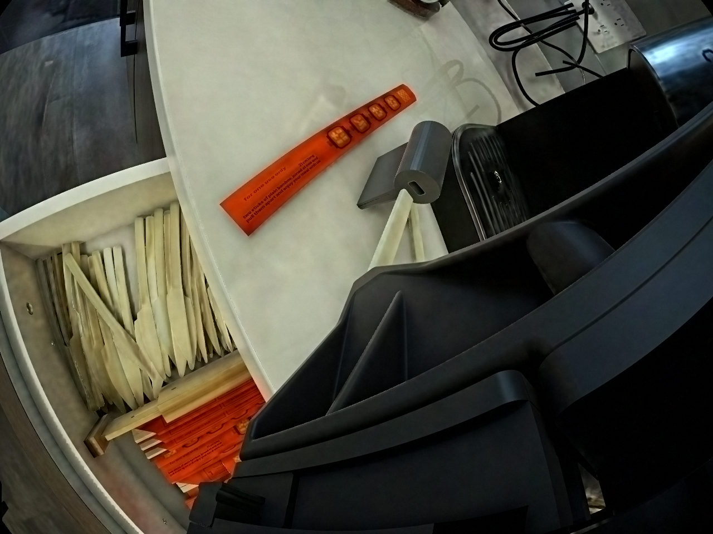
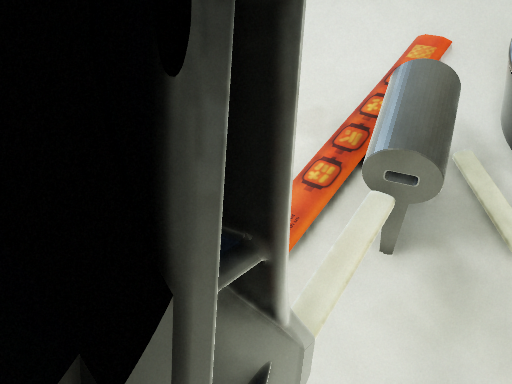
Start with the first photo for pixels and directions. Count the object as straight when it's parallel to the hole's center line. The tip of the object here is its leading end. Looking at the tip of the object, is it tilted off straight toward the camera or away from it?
Away

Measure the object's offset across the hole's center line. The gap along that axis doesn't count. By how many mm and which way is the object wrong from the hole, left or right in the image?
4.0 mm left

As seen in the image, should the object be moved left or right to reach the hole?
Right

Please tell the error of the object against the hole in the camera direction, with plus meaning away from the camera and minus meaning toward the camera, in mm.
-1.8 mm

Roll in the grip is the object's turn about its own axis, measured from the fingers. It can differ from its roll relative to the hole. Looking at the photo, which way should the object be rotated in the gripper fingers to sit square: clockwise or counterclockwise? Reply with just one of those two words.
counterclockwise
